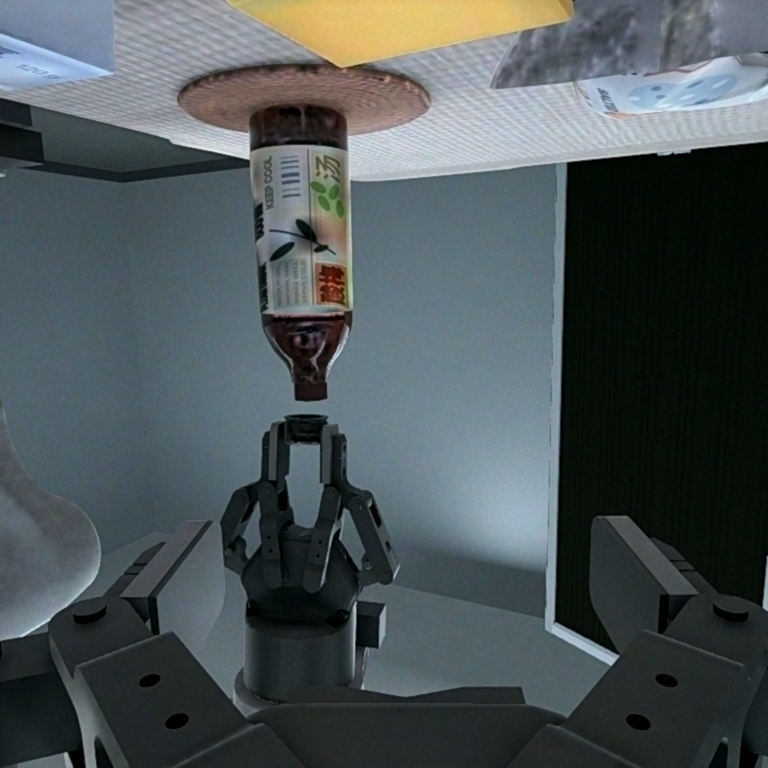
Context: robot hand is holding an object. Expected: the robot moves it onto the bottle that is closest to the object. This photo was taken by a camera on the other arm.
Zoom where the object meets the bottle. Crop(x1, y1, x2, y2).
crop(250, 370, 350, 470)
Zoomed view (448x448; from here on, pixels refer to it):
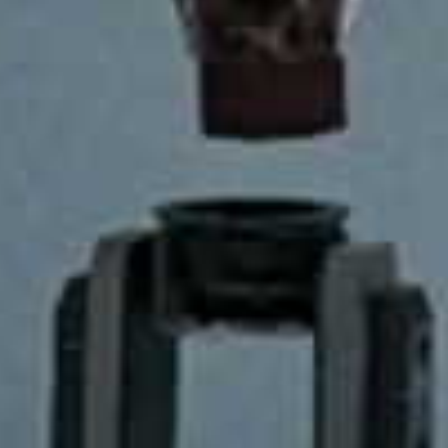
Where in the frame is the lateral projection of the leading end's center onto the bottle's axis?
(275, 186)
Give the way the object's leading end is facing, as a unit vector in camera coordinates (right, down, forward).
[0.02, -1.00, -0.07]
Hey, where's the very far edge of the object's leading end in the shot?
(251, 196)
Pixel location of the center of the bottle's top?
(273, 127)
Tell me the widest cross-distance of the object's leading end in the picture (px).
197
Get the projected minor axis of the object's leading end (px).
24
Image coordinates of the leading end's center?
(252, 208)
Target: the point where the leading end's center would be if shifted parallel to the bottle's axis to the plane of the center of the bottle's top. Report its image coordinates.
(249, 147)
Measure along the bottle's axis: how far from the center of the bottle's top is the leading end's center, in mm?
9.4 mm
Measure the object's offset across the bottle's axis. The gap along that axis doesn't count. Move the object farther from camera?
Yes
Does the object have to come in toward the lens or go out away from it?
out
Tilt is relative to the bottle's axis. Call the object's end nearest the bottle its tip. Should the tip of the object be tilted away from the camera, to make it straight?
No
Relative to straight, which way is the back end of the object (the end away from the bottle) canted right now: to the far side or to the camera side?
Camera side
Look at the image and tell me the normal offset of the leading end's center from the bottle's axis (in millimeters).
14.7
